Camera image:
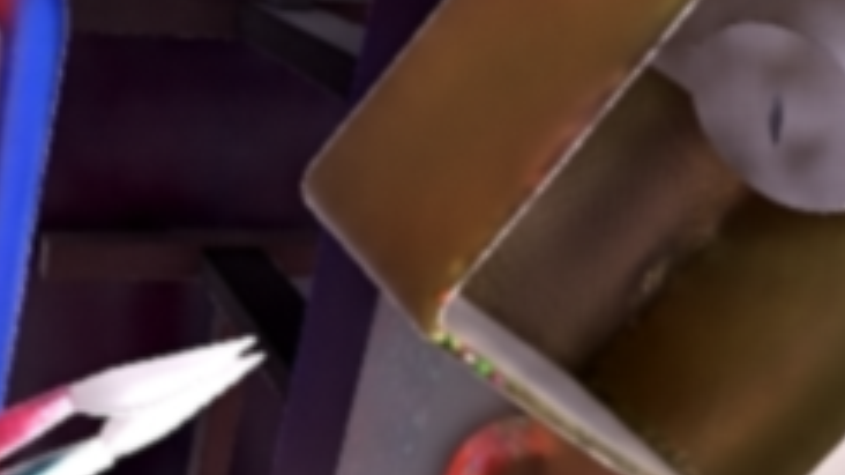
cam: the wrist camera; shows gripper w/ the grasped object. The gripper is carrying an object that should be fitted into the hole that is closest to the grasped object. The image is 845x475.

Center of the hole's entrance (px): (776,118)
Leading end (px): (259,346)
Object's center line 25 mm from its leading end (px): (141,403)
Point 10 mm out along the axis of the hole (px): (729,139)
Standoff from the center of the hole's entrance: 109 mm
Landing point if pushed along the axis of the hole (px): (776,102)
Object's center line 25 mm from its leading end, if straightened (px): (138,403)

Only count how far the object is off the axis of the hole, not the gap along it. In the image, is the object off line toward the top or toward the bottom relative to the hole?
Toward the top

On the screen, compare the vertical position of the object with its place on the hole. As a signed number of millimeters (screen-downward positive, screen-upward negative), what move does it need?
+3 mm

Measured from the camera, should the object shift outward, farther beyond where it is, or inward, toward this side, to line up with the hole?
Outward

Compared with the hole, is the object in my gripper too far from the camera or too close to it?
It's too close to the camera.

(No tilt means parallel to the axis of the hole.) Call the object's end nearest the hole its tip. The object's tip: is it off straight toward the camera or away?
Toward, by 10°.

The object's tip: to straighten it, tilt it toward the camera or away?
Away, by 10°.
